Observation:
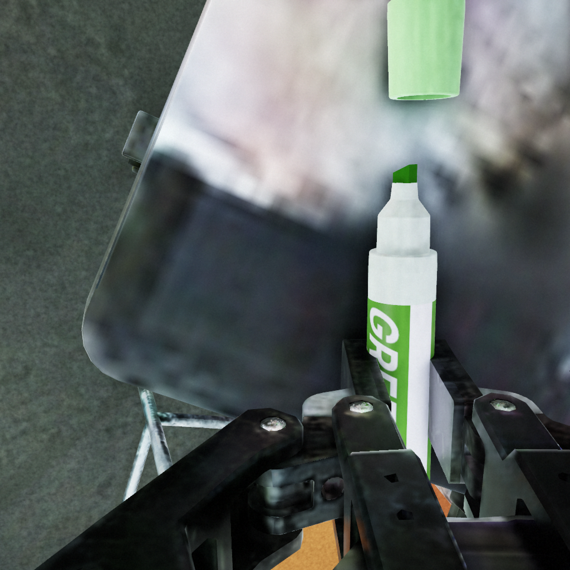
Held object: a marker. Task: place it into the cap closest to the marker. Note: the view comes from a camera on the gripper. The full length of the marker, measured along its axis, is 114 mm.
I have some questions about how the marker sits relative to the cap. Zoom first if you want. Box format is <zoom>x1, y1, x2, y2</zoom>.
<zoom>280, 0, 570, 290</zoom>
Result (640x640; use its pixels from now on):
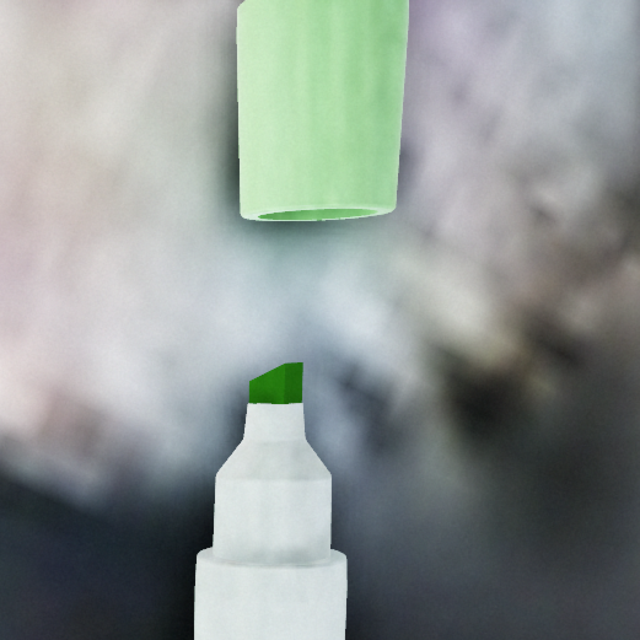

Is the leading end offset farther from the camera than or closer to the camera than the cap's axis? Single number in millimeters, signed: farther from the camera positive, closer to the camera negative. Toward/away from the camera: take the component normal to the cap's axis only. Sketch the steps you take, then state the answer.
Leading end at (280, 362), cap at (317, 214)
Gap along the axis ≈ 16.3 mm
Pushed straight in, it lands at (283, 208)
Its miss has a component of 7.1 px closer to the camera
Scale that way ≈ 0.8 px/mm
Offset = 7.1 / 0.8 = 8.9 mm
Answer: -8.9

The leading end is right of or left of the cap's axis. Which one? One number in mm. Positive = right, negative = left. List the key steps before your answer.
Leading end at (280, 362), cap at (317, 214)
Gap along the axis ≈ 16.3 mm
Pushed straight in, it lands at (283, 208)
Its miss has a component of 33.8 px left
Scale that way ≈ 9.23 px/mm
Offset = 33.8 / 9.23 = 3.7 mm
Answer: -3.7

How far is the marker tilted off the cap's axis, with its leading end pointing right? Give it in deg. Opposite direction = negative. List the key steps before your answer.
Leading end at (280, 362)
20 mm back along its center line: (275, 541)
If it were straight, that would be at (277, 541)
The difference has a component of 1.8 px left
At about 8.96 px/mm, that's 1.8 / 8.96 = 0.2 mm
Its rear end leans asin(0.2 / 20) = 1° that way, so its leading end points right
Answer: 1

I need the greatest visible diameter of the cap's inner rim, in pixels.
121

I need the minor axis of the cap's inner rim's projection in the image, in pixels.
10

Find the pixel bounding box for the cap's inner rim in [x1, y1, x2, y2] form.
[257, 208, 377, 220]

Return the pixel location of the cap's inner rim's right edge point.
(378, 211)

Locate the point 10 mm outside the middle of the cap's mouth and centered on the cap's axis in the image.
(315, 304)

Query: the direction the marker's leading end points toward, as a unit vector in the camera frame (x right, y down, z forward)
[-0.02, -0.98, -0.22]

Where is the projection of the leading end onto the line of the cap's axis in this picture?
(313, 360)
